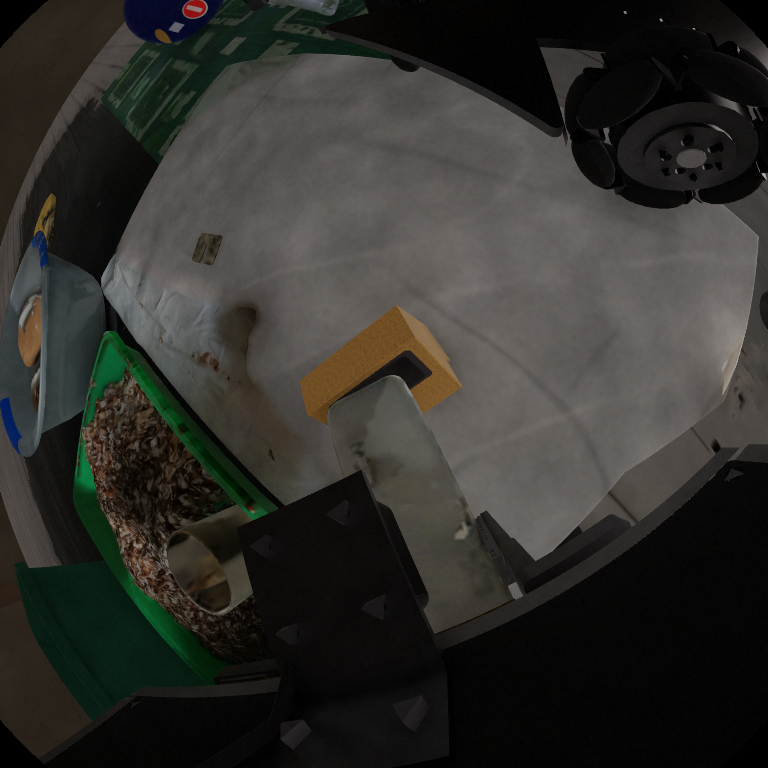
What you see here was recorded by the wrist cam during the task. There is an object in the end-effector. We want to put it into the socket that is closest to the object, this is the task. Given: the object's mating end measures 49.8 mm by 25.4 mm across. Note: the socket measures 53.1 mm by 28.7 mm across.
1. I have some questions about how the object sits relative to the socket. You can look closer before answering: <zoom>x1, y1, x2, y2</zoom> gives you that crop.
<zoom>200, 220, 590, 610</zoom>
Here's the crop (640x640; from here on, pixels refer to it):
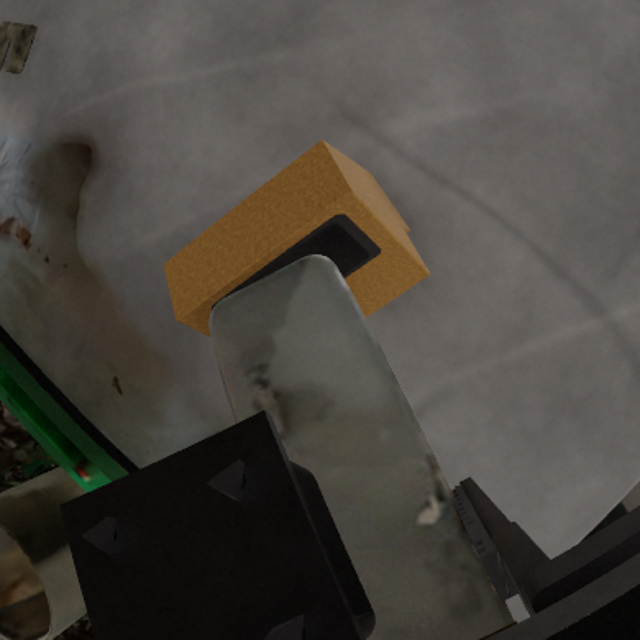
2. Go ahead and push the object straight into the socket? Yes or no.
No. Turn the object 14° counterclockwise, as seen from its tail end. Shift the object 9 mm right and 2 mm away from the camera. Then slide it straight in.
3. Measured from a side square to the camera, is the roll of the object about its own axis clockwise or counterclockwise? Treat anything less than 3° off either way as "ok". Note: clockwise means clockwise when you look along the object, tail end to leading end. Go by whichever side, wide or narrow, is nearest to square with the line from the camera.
Counterclockwise
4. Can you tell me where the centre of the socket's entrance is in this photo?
(296, 279)
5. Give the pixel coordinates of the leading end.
(274, 293)
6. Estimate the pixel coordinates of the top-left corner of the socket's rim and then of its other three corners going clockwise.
(219, 304), (334, 220), (372, 255), (264, 329)
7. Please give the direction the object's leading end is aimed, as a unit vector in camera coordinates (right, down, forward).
[-0.33, -0.72, 0.62]
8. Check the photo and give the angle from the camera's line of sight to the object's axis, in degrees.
53°
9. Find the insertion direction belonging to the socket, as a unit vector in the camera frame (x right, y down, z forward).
[-0.31, -0.73, 0.61]
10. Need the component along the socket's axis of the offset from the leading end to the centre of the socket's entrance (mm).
4 mm
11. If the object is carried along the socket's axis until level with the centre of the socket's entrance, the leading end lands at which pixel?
(272, 285)
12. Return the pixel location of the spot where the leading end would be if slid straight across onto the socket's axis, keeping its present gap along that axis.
(299, 287)
